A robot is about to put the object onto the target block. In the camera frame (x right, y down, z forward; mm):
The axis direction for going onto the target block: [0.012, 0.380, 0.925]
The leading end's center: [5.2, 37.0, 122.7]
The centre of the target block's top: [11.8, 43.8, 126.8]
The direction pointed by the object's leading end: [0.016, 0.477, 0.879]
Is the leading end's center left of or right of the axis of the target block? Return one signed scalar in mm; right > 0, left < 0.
-7

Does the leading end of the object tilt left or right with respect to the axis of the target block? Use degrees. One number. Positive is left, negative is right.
0

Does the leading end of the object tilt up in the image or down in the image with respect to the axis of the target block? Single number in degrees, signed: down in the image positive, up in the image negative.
6

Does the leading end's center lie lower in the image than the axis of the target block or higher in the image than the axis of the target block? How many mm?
5 mm higher
